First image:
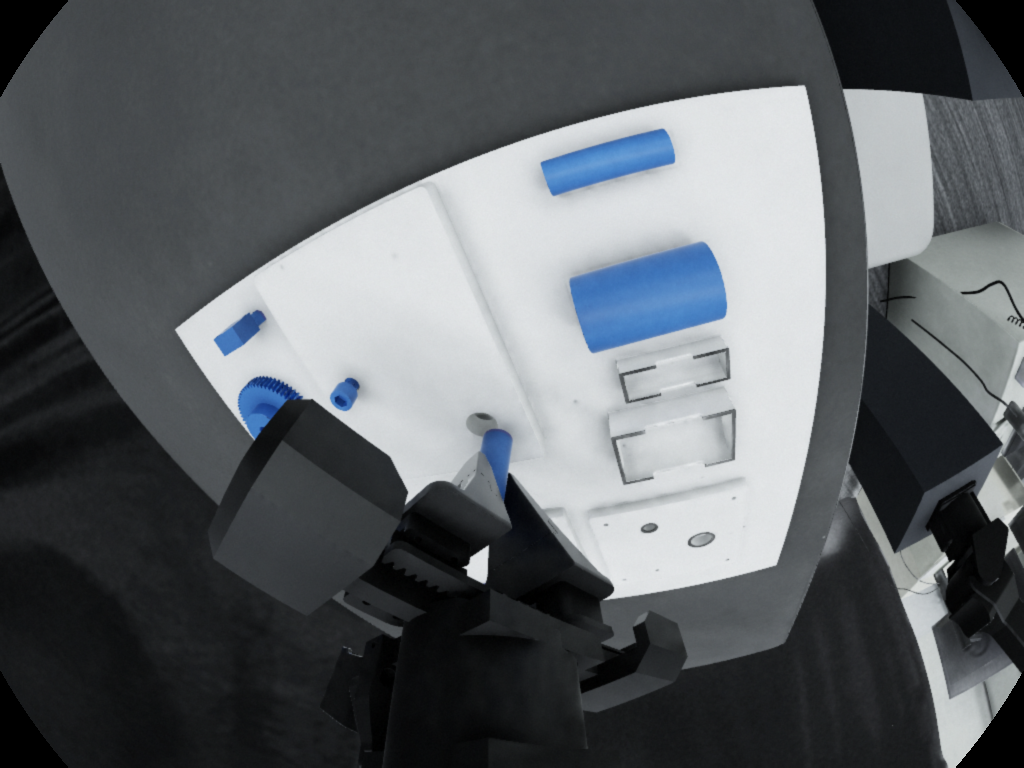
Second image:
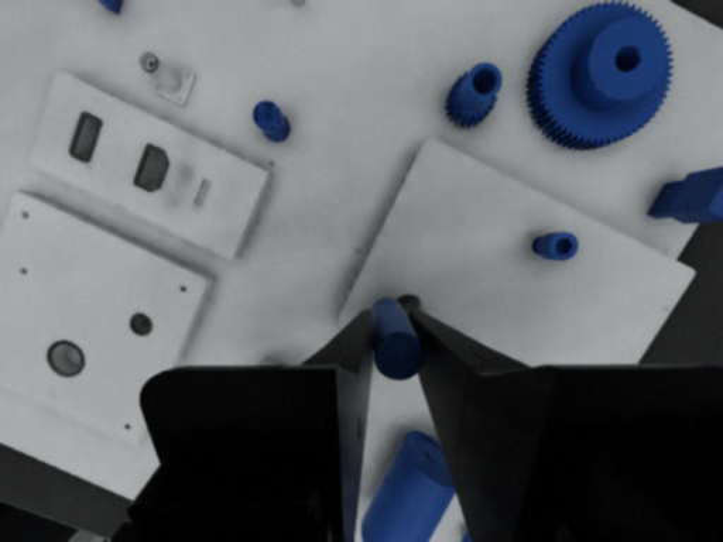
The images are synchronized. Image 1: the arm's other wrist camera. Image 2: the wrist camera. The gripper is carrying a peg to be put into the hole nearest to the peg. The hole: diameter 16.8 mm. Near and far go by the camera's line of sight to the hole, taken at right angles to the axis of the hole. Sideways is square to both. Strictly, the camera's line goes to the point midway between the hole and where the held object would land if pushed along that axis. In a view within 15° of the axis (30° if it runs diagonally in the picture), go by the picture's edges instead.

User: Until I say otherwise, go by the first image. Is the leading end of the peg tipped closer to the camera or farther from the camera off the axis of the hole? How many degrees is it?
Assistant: 1 degree farther
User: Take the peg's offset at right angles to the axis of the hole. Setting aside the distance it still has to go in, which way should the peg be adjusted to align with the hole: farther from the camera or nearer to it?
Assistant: Nearer
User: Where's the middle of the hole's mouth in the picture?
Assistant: x=481, y=425
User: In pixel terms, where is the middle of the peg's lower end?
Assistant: x=498, y=439
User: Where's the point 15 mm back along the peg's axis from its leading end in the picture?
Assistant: x=493, y=459
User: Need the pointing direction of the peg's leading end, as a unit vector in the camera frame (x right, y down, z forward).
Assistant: [0.11, -0.58, 0.81]
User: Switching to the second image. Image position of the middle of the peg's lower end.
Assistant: x=386, y=312
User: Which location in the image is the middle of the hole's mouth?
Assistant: x=408, y=310
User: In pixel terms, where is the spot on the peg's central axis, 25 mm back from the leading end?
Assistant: x=392, y=329
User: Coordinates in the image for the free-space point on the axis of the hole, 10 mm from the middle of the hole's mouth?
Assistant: x=412, y=316
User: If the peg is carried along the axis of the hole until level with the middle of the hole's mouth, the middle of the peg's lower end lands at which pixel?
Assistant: x=386, y=311
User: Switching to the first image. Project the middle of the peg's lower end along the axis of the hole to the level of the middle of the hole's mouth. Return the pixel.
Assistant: x=498, y=436
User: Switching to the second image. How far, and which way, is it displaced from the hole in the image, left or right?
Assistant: 10.6 mm left
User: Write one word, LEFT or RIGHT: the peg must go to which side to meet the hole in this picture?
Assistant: RIGHT
